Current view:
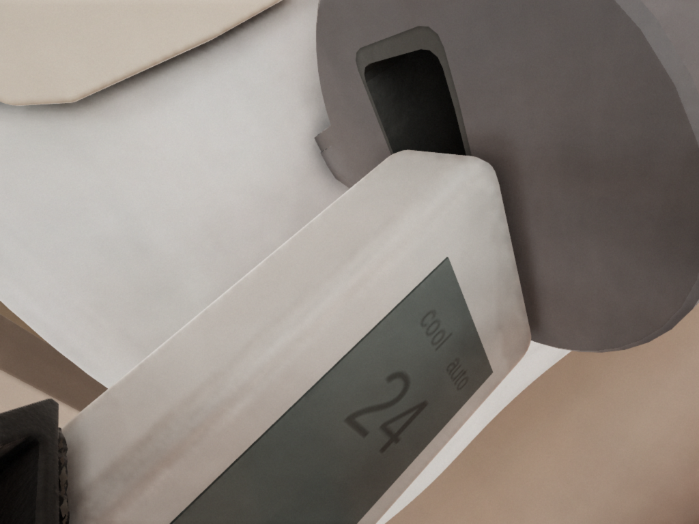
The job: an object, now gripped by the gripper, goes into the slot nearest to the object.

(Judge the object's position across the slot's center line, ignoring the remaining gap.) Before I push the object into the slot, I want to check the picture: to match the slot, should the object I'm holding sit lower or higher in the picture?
higher

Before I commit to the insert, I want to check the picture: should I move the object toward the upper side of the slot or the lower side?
Move it toward the upper side in the picture.

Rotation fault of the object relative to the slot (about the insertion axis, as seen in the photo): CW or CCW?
CW

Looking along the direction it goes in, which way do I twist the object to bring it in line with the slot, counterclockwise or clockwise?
Twist it 2° counterclockwise.

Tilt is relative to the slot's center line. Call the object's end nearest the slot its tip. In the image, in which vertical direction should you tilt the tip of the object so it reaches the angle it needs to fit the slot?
Down

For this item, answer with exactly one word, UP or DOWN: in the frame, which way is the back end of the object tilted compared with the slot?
DOWN

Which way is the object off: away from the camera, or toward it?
toward
